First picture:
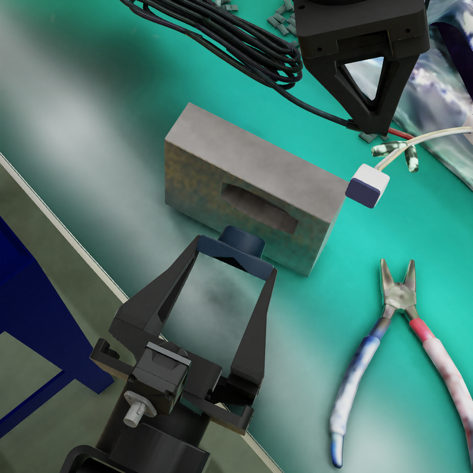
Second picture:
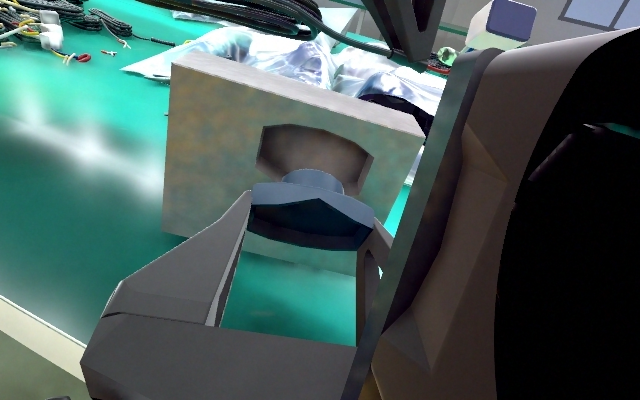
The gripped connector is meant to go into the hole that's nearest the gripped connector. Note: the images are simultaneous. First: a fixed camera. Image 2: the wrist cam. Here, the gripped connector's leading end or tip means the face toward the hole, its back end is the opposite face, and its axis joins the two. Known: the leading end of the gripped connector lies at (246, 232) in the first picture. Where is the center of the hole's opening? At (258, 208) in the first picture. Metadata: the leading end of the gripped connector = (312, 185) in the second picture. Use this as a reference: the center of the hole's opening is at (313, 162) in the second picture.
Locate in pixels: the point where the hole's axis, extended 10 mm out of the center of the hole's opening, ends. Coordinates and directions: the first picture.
(251, 220)

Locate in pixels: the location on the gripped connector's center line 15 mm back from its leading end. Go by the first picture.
(237, 253)

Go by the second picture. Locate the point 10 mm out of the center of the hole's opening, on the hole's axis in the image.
(312, 171)

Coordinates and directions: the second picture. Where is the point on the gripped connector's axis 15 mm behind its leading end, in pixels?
(309, 212)

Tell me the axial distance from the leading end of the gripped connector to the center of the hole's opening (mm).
17.9

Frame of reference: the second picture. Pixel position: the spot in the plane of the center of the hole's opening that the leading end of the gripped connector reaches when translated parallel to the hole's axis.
(314, 167)

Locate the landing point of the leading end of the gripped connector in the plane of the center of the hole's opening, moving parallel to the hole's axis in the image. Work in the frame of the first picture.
(259, 210)

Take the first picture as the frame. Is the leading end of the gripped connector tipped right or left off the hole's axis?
left

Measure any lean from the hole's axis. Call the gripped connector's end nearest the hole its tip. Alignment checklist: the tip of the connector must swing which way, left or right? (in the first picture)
right

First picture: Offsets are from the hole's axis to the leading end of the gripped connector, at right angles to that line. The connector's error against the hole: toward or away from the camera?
Away

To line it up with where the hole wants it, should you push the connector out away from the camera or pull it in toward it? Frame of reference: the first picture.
Pull in

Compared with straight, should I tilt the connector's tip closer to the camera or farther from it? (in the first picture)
Farther from the camera.
